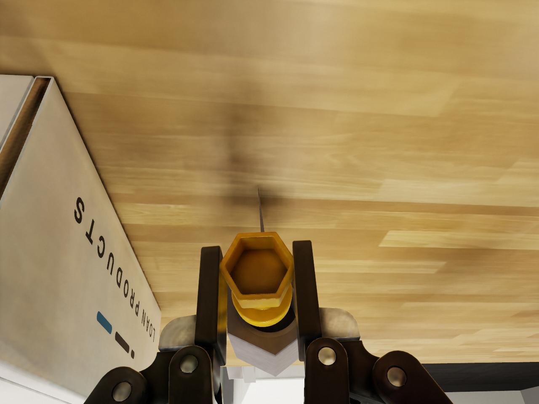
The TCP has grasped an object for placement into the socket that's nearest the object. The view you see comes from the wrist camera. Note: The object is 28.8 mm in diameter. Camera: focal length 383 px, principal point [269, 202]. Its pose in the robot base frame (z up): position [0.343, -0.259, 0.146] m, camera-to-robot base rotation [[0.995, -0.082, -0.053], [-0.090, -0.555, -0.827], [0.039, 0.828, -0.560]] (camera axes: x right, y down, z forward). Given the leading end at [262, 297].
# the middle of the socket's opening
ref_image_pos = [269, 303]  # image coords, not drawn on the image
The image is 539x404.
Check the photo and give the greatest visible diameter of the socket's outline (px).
57

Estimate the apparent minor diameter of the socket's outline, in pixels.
56

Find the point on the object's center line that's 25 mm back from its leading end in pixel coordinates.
[261, 287]

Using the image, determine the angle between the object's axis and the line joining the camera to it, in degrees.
10

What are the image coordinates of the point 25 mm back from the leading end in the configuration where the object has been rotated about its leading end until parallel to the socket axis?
[261, 278]

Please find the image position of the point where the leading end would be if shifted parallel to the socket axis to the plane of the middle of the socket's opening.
[263, 301]

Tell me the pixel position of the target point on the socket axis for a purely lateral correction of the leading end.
[269, 300]

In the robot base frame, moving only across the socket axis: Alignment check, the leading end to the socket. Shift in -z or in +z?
+z

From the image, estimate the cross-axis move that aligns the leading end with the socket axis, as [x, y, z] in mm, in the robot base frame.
[3.5, -0.3, 1.4]

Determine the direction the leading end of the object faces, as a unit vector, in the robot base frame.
[-0.07, -0.98, -0.17]

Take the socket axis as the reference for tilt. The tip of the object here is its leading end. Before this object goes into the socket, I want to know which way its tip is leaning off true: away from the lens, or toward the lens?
Away from the lens

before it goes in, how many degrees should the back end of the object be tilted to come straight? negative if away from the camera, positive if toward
-10°
